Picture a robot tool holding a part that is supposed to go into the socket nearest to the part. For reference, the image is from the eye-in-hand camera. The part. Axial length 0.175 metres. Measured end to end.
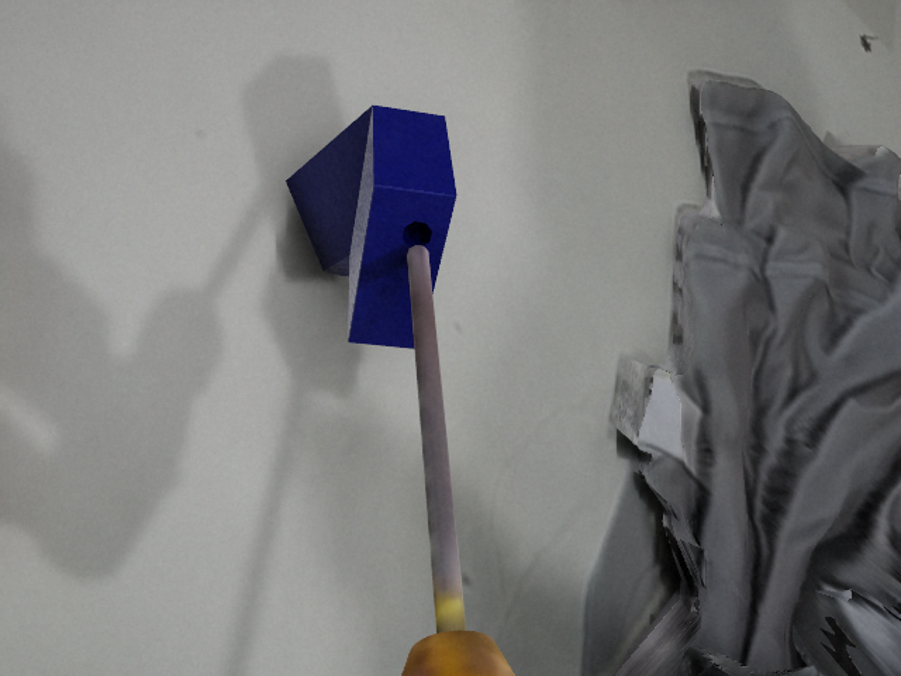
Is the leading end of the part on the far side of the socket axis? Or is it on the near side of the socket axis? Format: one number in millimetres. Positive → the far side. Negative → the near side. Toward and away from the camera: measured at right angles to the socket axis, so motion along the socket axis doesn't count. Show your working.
Leading end at [417, 253], socket at [417, 234]
Gap along the axis ≈ 2.4 mm
Pushed straight in, it lands at [417, 246]
Its miss has a component of 12.0 px to the far side
Scale that way ≈ 3.72 px/mm
Offset = 12.0 / 3.72 = 3.2 mm
Final answer: +3.2
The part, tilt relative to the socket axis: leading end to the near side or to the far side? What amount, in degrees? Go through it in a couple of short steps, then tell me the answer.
If it were straight, the part would be seen about 37° from end-on
It's seen about 43° from end-on
Its rear end leans 43 - 37 = 6° to the far side, so its leading end points to the near side
Final answer: 6 degrees to the near side
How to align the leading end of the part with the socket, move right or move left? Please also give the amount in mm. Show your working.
Leading end at [417, 253], socket at [417, 234]
Gap along the axis ≈ 2.4 mm
Pushed straight in, it lands at [417, 246]
Its miss has a component of 1.0 px left
Scale that way ≈ 4.55 px/mm
Offset = 1.0 / 4.55 = 0.2 mm
Final answer: 0.2 mm right
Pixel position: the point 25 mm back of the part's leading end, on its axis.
[424, 338]
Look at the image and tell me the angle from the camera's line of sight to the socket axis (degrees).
35
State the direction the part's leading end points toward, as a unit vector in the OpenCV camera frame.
[-0.08, -0.75, 0.66]
